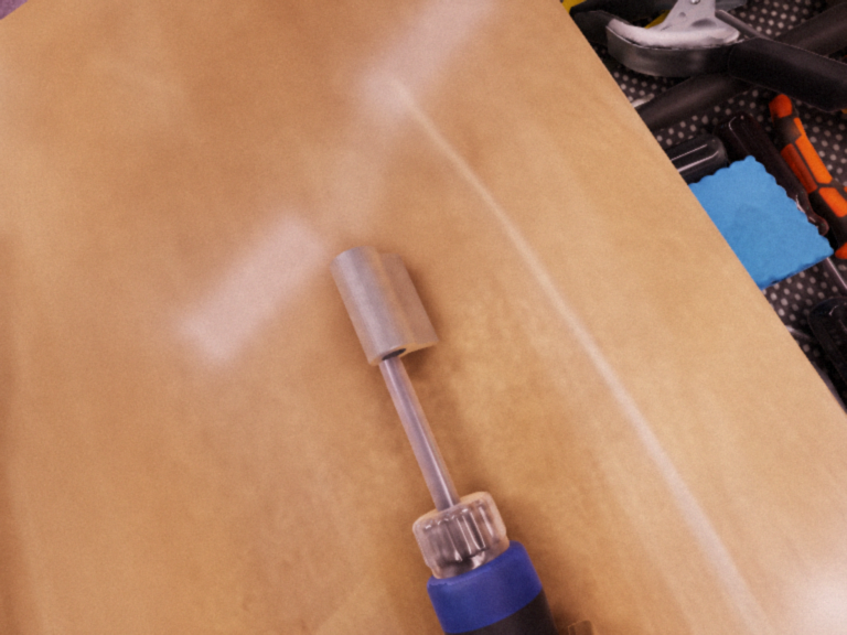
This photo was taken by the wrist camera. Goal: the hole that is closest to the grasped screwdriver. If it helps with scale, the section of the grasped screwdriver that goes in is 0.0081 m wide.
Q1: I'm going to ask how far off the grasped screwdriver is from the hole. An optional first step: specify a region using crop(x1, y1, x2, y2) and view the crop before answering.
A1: crop(320, 330, 460, 470)
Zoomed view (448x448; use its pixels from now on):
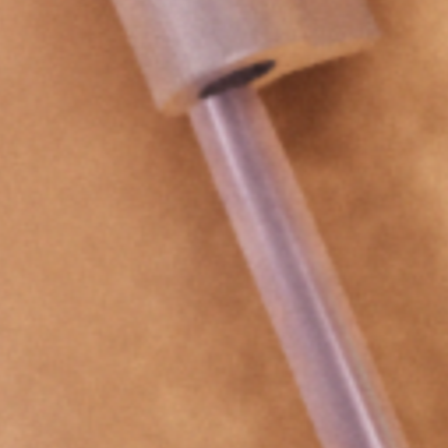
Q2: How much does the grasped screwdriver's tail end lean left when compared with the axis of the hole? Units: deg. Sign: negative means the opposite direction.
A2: 0
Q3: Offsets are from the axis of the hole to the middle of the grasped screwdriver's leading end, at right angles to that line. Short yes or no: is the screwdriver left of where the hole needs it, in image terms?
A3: Yes
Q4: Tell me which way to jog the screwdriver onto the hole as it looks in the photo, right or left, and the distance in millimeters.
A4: Right, 2.5 millimeters
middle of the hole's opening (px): (237, 79)
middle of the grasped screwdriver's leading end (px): (221, 100)
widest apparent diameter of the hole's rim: 86 px
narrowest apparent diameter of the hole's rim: 18 px
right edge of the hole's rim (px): (277, 62)
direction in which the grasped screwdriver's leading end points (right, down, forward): [-0.40, -0.88, 0.25]
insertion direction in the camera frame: [-0.40, -0.88, 0.25]
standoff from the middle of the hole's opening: 1.3 mm
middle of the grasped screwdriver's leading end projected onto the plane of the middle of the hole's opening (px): (216, 89)
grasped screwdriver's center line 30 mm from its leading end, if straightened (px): (333, 362)
